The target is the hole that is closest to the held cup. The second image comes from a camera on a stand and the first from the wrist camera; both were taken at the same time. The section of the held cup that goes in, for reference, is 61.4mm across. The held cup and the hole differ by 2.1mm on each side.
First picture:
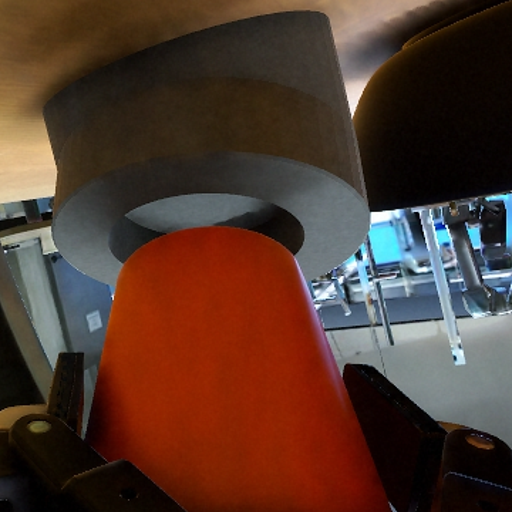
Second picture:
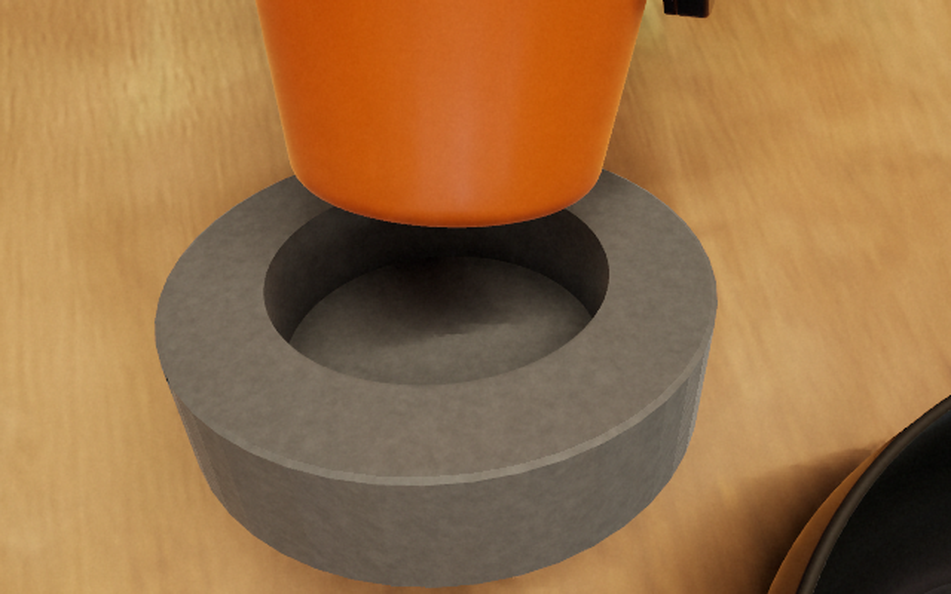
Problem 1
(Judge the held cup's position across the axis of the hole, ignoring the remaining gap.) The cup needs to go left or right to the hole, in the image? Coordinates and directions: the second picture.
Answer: Left

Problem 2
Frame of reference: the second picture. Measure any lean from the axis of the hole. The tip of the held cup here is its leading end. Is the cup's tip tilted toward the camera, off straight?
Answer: Yes.

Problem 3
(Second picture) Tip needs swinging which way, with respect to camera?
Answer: Away from the camera.

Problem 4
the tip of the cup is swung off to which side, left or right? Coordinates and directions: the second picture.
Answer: left

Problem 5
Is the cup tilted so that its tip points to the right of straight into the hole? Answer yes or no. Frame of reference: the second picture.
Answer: no

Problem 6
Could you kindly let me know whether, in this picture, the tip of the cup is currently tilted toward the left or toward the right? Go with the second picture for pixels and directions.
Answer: The tip is tilted toward the left.

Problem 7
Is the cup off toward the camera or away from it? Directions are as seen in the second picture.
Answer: away
